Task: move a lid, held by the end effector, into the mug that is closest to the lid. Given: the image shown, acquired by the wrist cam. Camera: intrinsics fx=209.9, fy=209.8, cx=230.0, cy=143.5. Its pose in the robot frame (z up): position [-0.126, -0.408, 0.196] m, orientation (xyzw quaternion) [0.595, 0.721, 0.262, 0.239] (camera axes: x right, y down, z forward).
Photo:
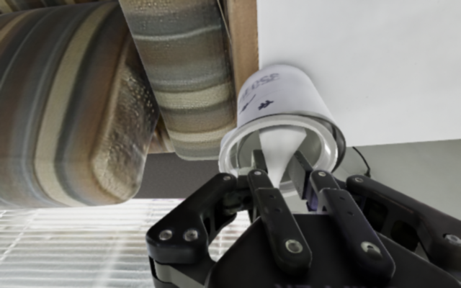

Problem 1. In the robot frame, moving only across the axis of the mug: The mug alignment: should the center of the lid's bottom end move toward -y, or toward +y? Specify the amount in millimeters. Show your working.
Move to the right ≈ 11.5 mm, along [-0.47, 0.89, 0.00]
Move further from the camera ≈ 9.1 mm, along [0.89, 0.47, 0.00]
y: 11.5 × 0.89 + 9.1 × 0.47 = 14.5 mm
So: 14.5 mm +y
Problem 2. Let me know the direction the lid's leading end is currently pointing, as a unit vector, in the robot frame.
[-0.02, -0.02, -1.00]
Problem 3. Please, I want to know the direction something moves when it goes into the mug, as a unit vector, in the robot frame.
[0.00, 0.00, -1.00]
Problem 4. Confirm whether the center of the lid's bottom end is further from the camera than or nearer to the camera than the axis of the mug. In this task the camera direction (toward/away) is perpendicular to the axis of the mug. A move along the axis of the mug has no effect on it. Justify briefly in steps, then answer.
Leading end at (274, 155), mug at (289, 159)
Gap along the axis ≈ 2.0 mm
Pushed straight in, it lands at (274, 154)
Its miss has a component of 7.6 px nearer to the camera
Scale that way ≈ 0.84 px/mm
Offset = 7.6 / 0.84 = 9.0 mm
So: Nearer
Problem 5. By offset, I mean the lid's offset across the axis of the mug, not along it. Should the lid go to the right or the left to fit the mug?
It should go to the right.
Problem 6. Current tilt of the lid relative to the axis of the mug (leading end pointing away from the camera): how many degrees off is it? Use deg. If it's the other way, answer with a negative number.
-1
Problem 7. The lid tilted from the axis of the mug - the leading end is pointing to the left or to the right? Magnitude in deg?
1° left
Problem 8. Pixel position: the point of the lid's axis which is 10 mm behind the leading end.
(276, 165)
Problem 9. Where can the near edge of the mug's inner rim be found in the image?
(282, 118)
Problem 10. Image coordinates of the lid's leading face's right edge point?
(328, 145)
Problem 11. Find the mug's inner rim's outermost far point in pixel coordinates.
(295, 189)
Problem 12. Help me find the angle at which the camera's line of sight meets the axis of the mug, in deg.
47
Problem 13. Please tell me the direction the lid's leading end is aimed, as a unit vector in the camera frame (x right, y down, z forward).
[0.02, -0.68, 0.73]
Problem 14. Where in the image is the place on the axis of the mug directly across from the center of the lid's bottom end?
(290, 160)
